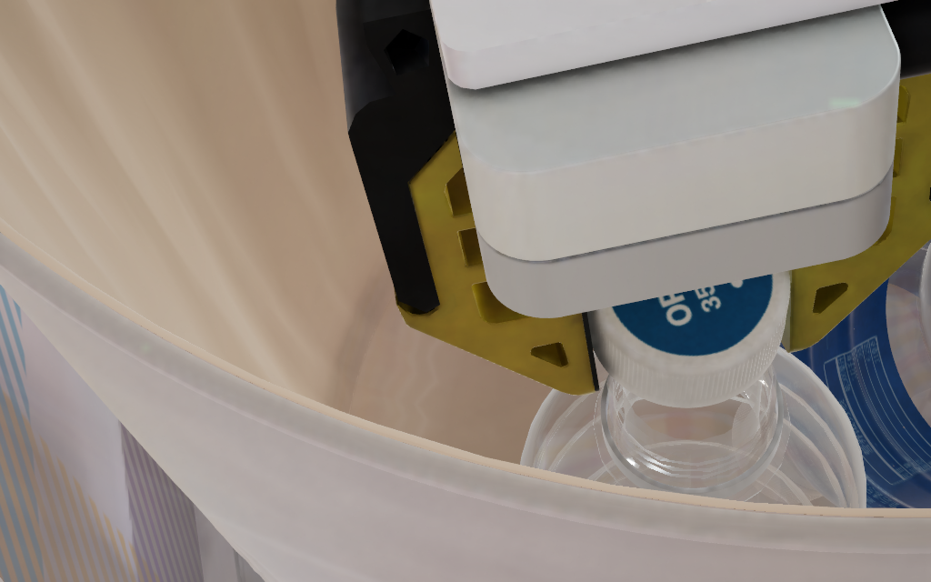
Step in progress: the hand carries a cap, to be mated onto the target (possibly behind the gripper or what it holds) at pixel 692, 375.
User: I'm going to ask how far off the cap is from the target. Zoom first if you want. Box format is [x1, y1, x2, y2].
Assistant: [490, 140, 820, 470]
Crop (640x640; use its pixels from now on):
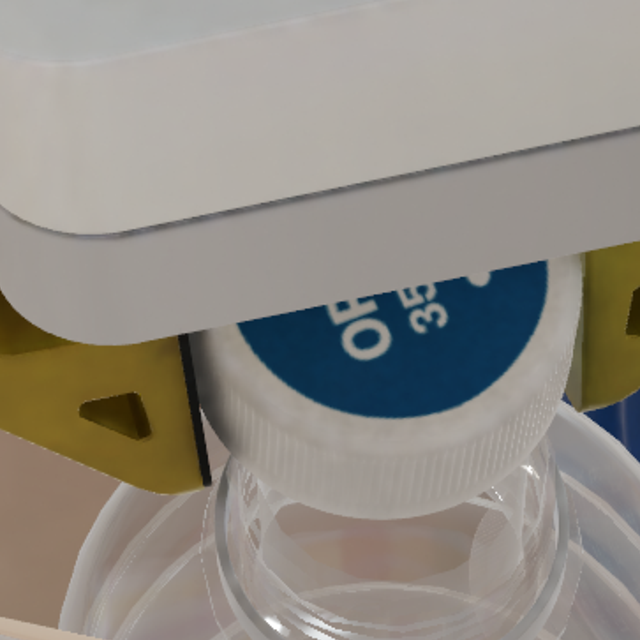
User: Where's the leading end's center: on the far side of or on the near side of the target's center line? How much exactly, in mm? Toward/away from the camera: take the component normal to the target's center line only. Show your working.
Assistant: Leading end at (377, 339), target at (391, 455)
Gap along the axis ≈ 13.1 mm
Pushed straight on, it lands at (377, 409)
Its miss has a component of 46.2 px to the far side
Scale that way ≈ 10.99 px/mm
Offset = 46.2 / 10.99 = 4.2 mm
Final answer: far side, 4.2 mm
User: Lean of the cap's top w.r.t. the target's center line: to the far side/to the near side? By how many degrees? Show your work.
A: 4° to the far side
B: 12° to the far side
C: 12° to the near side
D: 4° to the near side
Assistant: If it were straight, the cap would be seen about 26° from end-on
It's seen about 22° from end-on
Its top leans 26 - 22 = 4° to the near side, so its leading end points to the far side
Final answer: D
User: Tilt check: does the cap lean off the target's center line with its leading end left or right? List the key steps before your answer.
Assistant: Leading end at (377, 339)
10 mm back along its center line: (382, 291)
If it were straight, that would be at (377, 281)
The difference has a component of 5.0 px right
At about 13.05 px/mm, that's 5.0 / 13.05 = 0.4 mm
Its top leans asin(0.4 / 10) = 2° that way, so its leading end points left
Final answer: left
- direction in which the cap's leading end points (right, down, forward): [0.07, 0.38, 0.92]
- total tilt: 5°
